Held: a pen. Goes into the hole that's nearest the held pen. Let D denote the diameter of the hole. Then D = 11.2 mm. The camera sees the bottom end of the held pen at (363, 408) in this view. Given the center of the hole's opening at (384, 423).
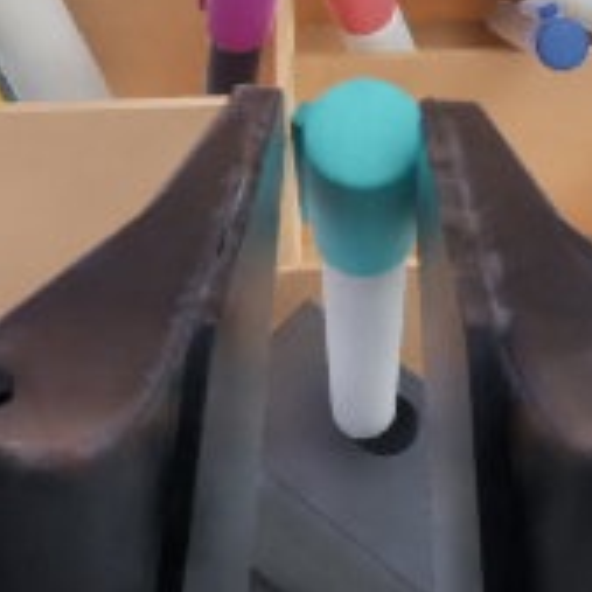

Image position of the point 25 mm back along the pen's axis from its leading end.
(363, 365)
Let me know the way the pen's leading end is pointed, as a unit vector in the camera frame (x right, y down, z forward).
[-0.01, 0.45, 0.89]
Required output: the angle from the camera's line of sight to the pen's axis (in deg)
14°
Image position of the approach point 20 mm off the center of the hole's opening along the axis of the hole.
(386, 360)
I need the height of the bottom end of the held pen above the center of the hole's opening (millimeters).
4.2 mm
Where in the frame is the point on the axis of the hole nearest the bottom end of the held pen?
(384, 411)
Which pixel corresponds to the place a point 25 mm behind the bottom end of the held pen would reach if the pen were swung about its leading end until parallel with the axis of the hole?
(364, 325)
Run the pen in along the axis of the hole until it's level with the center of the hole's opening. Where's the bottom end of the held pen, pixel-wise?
(363, 421)
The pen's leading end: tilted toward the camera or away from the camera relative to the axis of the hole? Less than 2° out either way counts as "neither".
away
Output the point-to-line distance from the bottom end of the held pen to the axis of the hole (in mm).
3.4 mm
